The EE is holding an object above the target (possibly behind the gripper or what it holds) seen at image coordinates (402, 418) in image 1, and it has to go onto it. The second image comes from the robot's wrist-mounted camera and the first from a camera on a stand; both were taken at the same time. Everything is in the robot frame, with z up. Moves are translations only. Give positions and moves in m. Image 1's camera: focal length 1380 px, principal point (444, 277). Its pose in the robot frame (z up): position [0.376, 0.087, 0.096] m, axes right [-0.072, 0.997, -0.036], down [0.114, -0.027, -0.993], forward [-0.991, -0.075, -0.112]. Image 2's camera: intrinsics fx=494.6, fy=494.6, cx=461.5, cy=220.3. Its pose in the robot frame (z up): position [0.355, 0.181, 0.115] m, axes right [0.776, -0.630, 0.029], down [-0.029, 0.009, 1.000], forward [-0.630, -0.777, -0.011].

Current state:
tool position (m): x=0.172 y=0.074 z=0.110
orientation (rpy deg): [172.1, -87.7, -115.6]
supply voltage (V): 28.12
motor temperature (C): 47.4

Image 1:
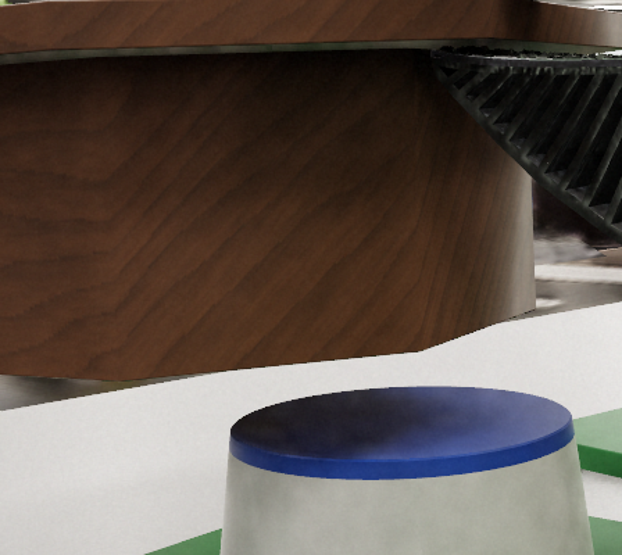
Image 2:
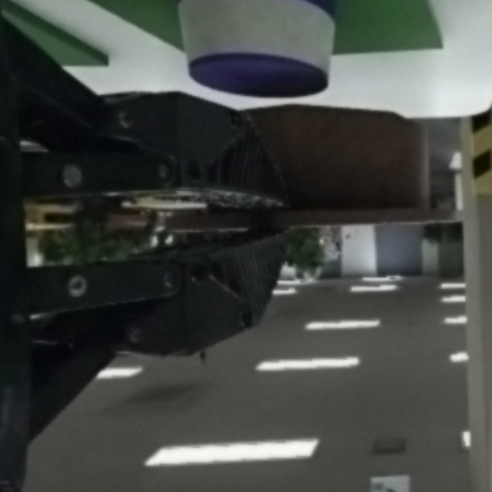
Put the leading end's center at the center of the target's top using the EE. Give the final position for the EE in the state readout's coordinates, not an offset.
x=0.176 y=0.107 z=0.093

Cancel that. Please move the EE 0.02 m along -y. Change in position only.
x=0.000 y=-0.020 z=0.000
